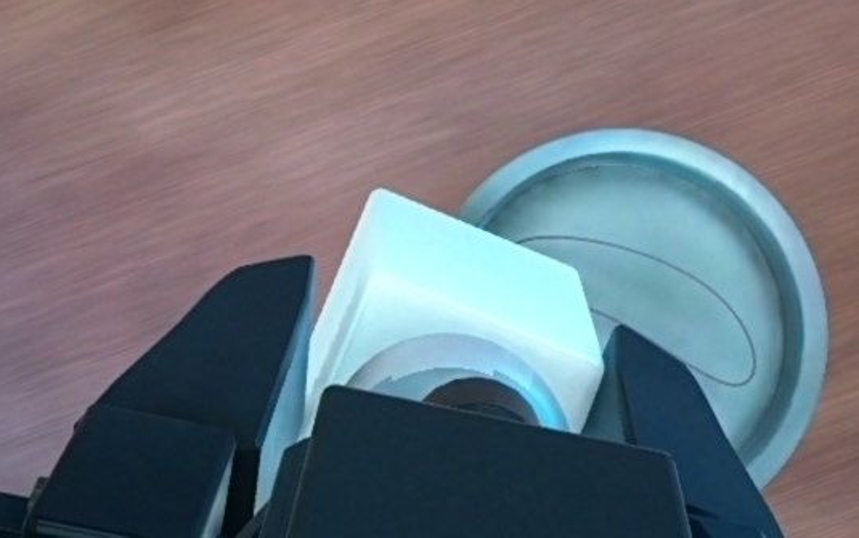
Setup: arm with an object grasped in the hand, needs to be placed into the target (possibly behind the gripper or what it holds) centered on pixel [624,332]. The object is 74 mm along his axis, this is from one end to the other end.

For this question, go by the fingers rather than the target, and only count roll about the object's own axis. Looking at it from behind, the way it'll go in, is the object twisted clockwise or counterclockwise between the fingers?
clockwise
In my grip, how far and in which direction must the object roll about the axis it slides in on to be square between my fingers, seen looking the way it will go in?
10.5° counterclockwise
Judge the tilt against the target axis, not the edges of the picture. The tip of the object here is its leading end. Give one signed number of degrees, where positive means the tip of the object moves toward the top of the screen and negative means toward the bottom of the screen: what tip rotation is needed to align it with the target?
-9.8
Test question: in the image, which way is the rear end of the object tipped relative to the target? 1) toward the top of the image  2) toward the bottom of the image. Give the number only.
2
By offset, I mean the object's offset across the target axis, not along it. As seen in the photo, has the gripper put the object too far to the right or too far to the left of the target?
It has put it too far to the left.
